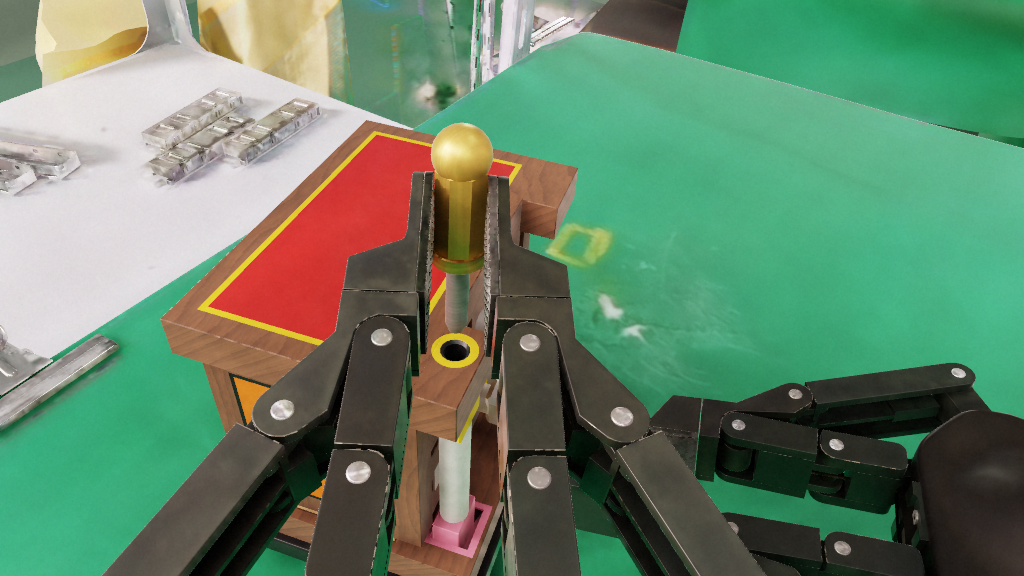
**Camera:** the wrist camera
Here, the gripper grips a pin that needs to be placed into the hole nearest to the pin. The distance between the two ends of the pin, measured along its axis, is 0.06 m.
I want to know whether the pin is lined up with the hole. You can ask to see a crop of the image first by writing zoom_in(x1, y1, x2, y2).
zoom_in(390, 250, 520, 380)
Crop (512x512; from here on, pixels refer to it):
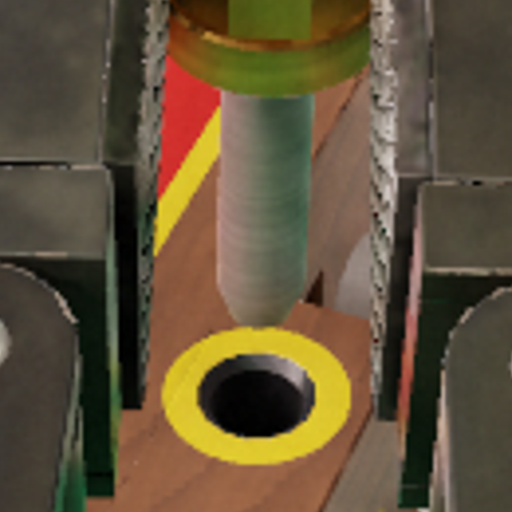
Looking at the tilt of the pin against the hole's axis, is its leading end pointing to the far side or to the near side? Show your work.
Leading end at [259, 311]
20 mm back along its center line: [268, 82]
If it were straight, that would be at [262, 89]
The difference has a component of 7.7 px to the far side
At about 10.06 px/mm, that's 7.7 / 10.06 = 0.8 mm
Its upper end leans asin(0.8 / 20) = 2° that way, so its leading end points to the near side
Answer: Near side
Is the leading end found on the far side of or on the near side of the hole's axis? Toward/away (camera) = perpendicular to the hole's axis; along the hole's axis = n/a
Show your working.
Leading end at [259, 311], hole at [256, 394]
Gap along the axis ≈ 5.5 mm
Pushed straight in, it lands at [259, 367]
Its miss has a component of 26.5 px to the far side
Scale that way ≈ 10.39 px/mm
Offset = 26.5 / 10.39 = 2.6 mm
Answer: Far side
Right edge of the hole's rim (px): [309, 394]
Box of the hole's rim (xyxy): [204, 356, 309, 432]
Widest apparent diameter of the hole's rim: 104 px
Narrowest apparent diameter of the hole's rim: 76 px
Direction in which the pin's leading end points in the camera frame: [-0.08, 0.77, 0.63]
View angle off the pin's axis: 47 degrees
